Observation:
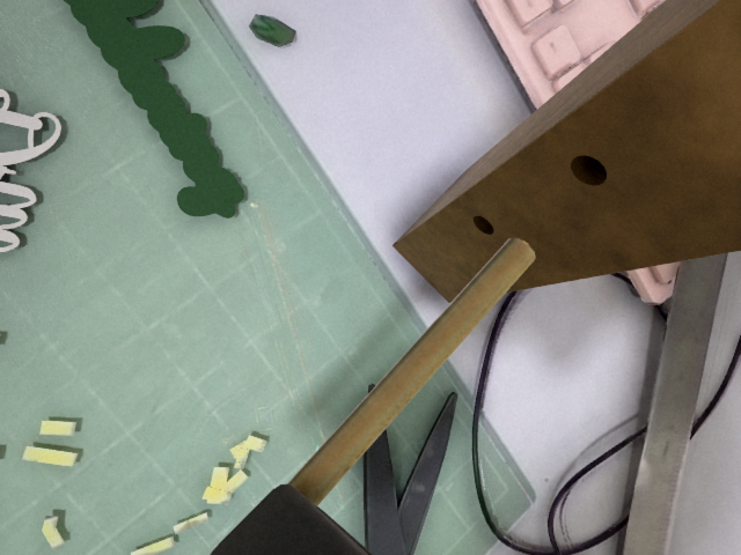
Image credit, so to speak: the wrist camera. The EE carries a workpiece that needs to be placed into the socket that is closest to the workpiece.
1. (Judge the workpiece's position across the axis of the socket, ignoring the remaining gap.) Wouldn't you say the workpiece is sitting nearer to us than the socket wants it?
Yes
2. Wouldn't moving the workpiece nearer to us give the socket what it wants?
No
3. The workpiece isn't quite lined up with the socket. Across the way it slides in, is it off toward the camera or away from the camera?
toward
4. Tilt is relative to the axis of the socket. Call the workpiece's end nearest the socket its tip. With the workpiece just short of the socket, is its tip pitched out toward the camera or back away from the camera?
Out toward the camera
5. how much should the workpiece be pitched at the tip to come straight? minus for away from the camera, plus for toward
-4.4°
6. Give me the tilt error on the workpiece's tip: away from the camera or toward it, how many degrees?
Toward the camera, 4.4°
